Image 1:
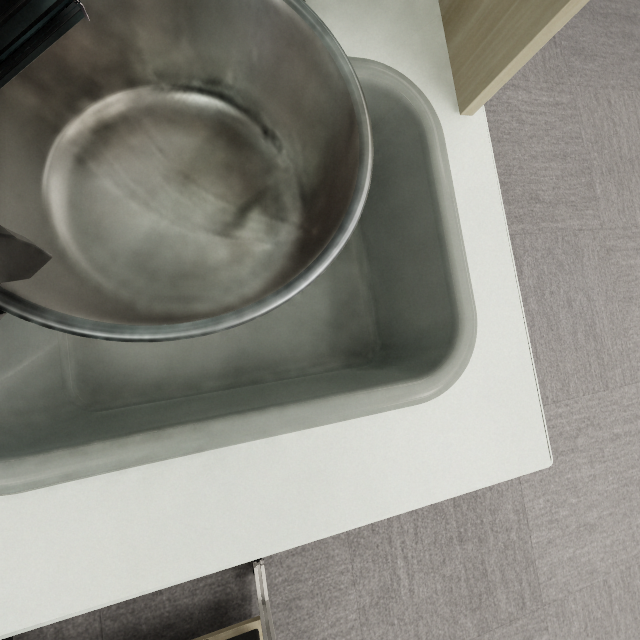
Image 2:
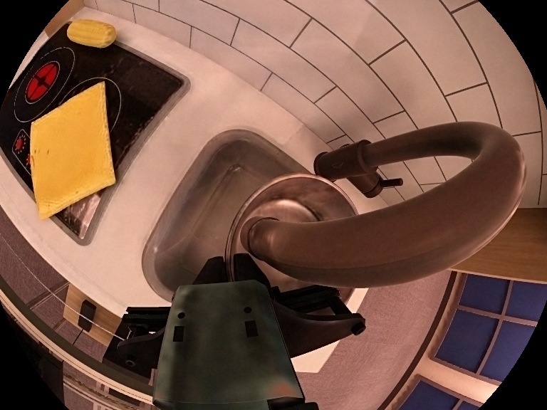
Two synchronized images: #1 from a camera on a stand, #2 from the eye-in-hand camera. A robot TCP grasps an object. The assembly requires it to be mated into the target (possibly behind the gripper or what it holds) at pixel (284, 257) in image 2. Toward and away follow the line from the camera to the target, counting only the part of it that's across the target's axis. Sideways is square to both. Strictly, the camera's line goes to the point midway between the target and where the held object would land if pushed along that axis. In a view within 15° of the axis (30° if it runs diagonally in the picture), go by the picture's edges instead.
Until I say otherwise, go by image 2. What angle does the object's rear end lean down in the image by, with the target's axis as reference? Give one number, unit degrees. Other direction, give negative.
-3

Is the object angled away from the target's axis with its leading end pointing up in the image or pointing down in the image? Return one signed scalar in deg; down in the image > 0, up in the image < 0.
3

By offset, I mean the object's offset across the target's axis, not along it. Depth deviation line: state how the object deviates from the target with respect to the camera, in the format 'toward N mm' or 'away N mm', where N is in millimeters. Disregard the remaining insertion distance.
toward 15.1 mm

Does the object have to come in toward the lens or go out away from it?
out

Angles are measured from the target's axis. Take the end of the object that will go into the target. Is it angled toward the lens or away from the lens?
Away from the lens
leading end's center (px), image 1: (185, 206)
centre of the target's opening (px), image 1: (227, 228)
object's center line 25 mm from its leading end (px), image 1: (173, 168)
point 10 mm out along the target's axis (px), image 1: (227, 218)
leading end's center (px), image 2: (280, 248)
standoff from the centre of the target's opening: 12.1 mm
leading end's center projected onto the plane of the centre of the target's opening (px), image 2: (275, 246)
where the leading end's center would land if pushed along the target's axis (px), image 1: (188, 218)
